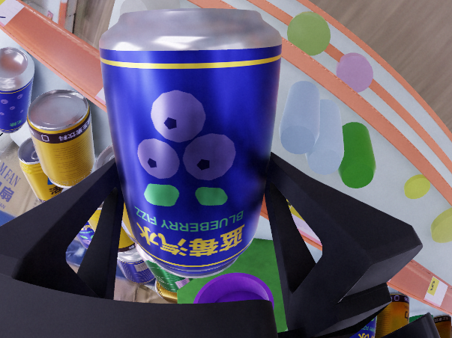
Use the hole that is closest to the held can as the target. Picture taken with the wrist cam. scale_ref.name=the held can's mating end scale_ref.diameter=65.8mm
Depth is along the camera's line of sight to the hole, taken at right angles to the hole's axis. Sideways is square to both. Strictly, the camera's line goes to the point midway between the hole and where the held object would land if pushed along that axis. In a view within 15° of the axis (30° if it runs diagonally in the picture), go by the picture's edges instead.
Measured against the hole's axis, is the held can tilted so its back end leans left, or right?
Right

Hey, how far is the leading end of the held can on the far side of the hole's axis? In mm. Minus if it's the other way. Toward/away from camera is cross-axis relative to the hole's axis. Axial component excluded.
-0.2
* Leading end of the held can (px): (194,238)
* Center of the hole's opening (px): (232,306)
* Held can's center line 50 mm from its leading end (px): (192,167)
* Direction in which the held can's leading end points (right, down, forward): [0.01, 0.91, 0.41]
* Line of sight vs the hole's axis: 22°

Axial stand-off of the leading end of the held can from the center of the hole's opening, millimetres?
Unclear at this size: about 113 to 139 mm. A closer look would settle it.
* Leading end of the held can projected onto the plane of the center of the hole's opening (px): (231,307)
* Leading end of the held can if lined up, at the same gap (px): (196,237)
